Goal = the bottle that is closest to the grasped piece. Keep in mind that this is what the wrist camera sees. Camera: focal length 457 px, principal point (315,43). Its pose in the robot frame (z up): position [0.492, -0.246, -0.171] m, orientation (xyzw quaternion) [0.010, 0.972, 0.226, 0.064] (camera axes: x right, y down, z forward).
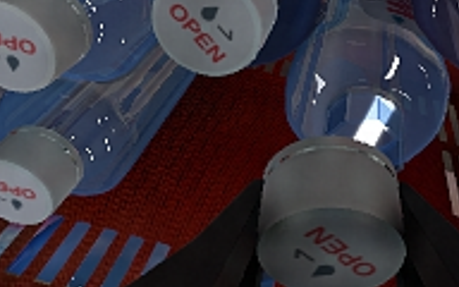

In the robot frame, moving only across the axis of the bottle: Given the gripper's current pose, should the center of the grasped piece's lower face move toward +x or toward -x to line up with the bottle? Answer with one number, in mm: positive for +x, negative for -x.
-7
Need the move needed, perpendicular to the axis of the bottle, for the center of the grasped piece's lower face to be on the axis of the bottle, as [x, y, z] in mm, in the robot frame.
[-7.1, 12.9, 0.0]
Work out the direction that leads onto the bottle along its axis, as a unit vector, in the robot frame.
[0.00, 0.00, -1.00]
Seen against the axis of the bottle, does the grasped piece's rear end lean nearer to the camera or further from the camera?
further
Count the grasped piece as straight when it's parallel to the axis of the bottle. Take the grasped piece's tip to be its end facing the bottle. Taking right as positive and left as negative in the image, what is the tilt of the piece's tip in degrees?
-6°
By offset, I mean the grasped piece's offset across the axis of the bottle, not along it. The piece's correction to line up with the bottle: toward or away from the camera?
Away
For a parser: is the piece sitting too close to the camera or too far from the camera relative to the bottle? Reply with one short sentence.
It is too close to the camera.
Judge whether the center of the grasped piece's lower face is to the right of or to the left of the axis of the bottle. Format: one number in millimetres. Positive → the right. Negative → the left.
-8
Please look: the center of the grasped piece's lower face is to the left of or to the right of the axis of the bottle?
left
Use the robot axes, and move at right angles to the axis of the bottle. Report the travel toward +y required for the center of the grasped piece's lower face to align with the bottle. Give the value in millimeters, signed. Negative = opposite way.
13
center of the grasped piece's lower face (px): (329,183)
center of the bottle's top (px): (362,153)
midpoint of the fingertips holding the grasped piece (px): (329,201)
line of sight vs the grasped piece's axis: 49°
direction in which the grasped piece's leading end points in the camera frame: [0.01, -0.54, 0.84]
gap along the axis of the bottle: 27 mm
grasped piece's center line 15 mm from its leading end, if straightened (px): (323,233)
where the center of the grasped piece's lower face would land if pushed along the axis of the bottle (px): (338,118)
